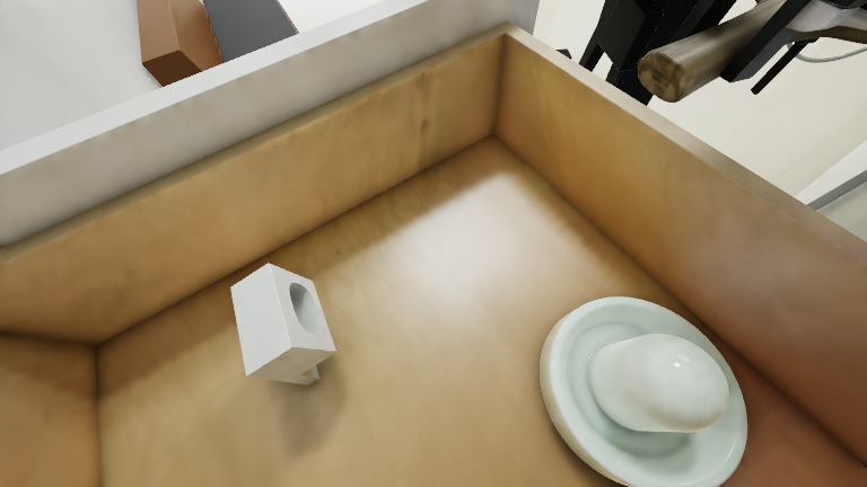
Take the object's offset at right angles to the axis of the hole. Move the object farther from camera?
No
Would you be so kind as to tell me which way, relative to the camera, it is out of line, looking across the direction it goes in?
Away from the camera
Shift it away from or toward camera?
Toward
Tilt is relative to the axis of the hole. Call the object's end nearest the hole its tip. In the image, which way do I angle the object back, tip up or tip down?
Tip down
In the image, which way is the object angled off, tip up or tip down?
Tip up
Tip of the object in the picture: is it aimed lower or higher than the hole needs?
higher
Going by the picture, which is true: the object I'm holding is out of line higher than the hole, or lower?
higher
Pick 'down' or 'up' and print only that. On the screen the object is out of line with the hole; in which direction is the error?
up
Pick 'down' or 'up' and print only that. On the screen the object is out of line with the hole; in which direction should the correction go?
down
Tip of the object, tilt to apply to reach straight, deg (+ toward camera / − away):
-3.0°
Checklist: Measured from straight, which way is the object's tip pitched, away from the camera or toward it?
The tip is pitched 3.0° toward the camera.
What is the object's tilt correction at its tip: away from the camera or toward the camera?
The tip needs 3.0° away from the camera.
